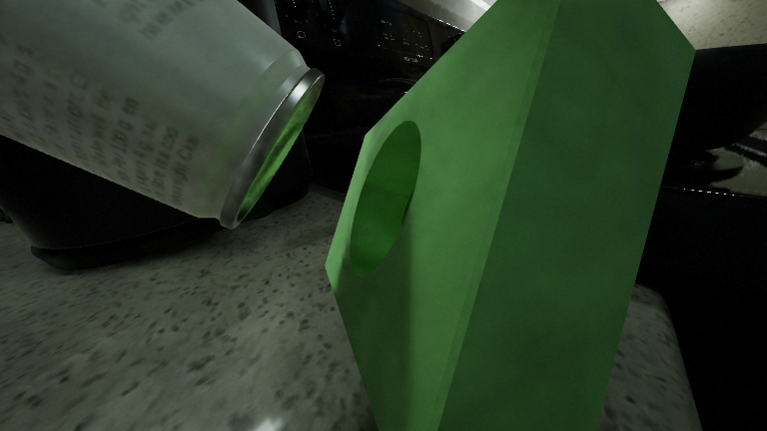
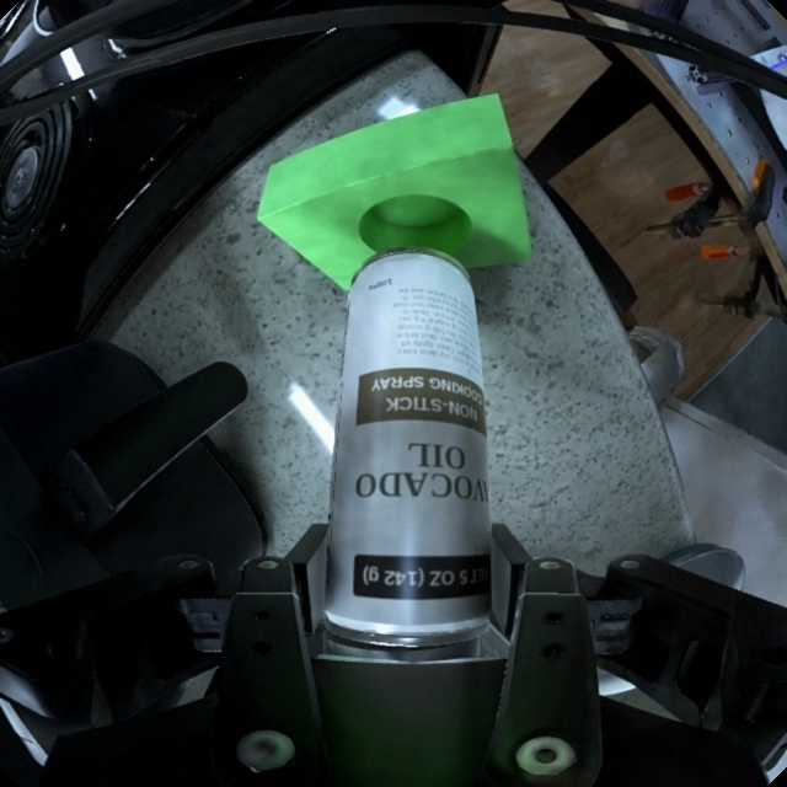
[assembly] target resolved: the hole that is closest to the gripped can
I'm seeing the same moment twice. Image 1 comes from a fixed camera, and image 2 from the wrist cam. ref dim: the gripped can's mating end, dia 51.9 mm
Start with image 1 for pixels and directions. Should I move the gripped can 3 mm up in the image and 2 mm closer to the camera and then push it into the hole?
Not yet. That move goes the wrong way. Swing the gripped can's back end 13 degrees down in the image and 3 degrees farther from the camera, pivoting on its leading end. Move the gripped can 3 mm down in the image and 2 mm closer to the camera. Then push it straight in.

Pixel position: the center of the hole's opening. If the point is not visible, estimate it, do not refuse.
(377, 197)

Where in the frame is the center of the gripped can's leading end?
(281, 154)

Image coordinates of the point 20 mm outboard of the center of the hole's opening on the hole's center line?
(319, 177)

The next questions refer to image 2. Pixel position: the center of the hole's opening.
(415, 231)

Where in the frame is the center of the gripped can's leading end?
(411, 289)

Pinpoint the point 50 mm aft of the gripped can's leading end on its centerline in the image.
(410, 397)

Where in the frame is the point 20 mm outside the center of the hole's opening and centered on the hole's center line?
(416, 267)

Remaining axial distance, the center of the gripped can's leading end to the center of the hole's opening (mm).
32 mm

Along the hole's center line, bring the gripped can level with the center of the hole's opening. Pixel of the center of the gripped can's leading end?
(410, 228)

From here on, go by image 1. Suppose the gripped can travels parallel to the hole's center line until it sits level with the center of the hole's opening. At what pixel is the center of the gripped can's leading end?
(378, 188)

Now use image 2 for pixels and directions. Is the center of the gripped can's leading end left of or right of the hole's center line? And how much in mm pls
Left, 2 mm

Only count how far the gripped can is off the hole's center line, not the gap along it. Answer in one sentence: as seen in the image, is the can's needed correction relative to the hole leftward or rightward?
Its needed correction is rightward.
